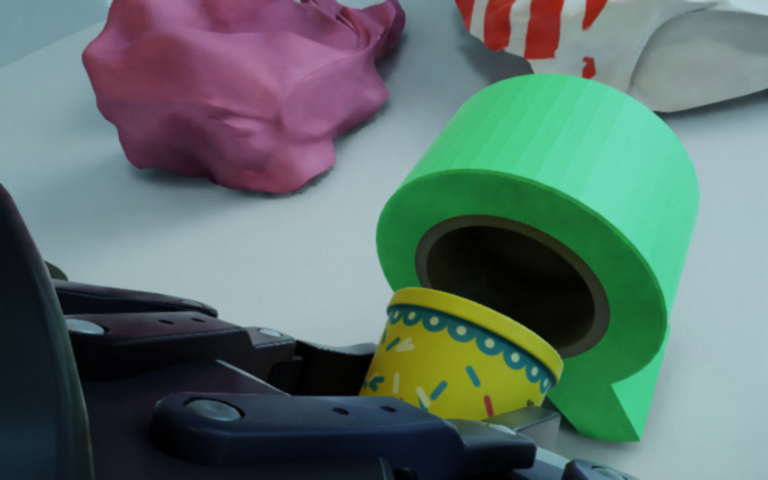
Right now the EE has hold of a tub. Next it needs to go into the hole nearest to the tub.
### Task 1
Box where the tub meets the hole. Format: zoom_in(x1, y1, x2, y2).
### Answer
zoom_in(350, 110, 720, 480)
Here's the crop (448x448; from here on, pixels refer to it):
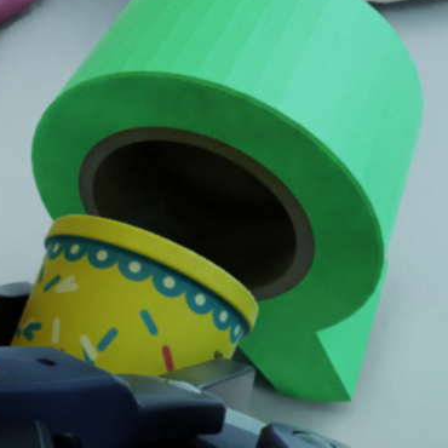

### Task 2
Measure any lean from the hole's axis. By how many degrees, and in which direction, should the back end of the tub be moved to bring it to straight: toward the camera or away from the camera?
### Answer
18°, toward the camera

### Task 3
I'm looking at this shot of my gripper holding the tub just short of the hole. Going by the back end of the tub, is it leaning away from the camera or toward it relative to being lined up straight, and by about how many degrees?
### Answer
Away from the camera, 18°

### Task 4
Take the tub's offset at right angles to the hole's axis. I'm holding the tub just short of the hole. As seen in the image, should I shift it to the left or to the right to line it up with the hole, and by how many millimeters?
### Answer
To the right, 2.4 mm

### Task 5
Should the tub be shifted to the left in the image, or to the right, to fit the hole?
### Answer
It should be shifted to the right.
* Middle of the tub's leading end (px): [151, 268]
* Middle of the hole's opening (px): [188, 221]
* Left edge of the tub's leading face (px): [51, 224]
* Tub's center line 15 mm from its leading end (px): [123, 332]
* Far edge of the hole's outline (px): [160, 273]
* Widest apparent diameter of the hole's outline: 216 px
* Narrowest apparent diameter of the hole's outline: 132 px
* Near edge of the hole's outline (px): [222, 155]
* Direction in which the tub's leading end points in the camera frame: [0.43, -0.84, 0.34]
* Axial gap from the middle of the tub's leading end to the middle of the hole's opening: 16.9 mm
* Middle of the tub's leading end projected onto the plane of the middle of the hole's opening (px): [179, 214]
